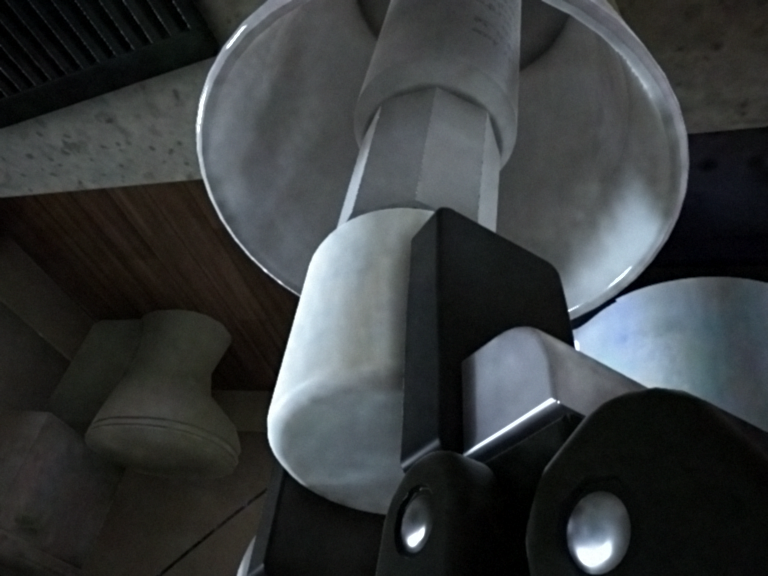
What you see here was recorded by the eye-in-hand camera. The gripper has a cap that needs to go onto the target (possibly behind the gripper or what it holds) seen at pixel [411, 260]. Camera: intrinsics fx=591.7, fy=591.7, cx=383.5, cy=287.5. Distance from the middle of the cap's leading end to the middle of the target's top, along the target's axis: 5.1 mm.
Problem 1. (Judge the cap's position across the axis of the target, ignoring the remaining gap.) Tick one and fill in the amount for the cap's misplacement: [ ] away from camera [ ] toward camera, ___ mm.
Away from camera, 0.8 mm
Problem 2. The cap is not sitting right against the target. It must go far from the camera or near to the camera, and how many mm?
Near to the camera, by 0.8 mm.
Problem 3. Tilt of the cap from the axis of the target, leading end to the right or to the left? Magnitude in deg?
Left, 2.6°
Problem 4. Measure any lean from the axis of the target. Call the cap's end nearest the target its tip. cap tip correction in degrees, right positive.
2.6
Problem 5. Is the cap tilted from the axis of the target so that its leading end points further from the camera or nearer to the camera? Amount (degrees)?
Further, 9.3°
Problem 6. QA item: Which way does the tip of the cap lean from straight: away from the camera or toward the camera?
The tip leans 9.3° away from the camera.
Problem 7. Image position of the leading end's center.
[408, 285]
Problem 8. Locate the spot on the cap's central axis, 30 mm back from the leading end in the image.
[392, 433]
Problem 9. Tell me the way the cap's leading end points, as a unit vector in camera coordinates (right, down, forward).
[0.10, -0.67, 0.74]
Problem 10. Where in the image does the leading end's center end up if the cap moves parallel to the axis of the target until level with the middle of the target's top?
[411, 263]
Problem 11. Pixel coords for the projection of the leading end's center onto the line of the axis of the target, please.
[407, 282]
